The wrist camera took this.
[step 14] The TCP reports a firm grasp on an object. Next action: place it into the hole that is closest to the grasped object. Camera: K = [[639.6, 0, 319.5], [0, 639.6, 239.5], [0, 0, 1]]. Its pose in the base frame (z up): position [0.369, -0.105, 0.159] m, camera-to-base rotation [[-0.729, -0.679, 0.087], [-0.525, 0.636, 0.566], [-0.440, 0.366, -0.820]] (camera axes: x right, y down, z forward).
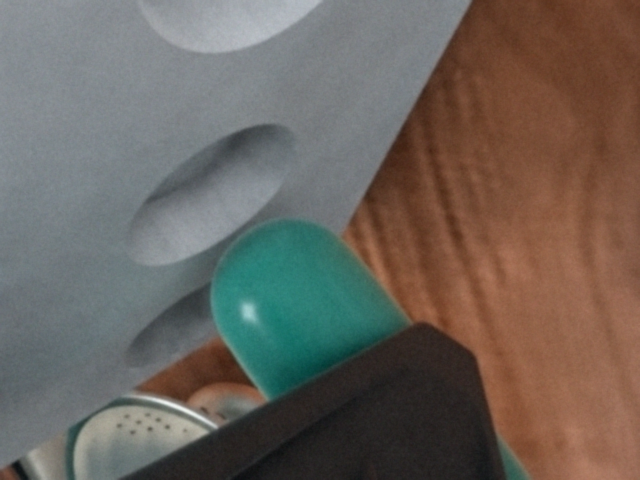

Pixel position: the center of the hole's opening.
(216, 199)

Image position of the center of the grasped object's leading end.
(242, 234)

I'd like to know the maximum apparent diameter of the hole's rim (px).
206

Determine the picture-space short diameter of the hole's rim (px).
86

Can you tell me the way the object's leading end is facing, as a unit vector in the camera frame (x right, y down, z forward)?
[-0.62, -0.79, 0.01]

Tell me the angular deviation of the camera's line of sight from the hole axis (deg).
66

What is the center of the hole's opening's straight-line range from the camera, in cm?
9.4 cm

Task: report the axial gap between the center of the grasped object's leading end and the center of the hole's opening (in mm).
3.0

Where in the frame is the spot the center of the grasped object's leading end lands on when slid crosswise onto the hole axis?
(228, 214)

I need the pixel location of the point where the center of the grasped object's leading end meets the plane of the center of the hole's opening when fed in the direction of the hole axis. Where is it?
(231, 220)

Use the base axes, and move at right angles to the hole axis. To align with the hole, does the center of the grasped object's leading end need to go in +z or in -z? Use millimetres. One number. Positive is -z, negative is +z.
-7.3

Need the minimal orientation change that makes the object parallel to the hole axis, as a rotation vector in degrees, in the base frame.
[2, 11, 10]

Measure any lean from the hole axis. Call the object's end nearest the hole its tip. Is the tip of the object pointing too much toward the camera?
Yes

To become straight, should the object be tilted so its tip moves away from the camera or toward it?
It should be tilted so its tip moves away from the camera.

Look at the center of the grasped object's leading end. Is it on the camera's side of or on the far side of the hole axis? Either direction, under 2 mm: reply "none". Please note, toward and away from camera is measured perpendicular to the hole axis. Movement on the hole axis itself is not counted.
far side

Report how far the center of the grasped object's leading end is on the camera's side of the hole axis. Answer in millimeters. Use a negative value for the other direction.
-10.2

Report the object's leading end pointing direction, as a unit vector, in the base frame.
[0.98, -0.17, -0.03]
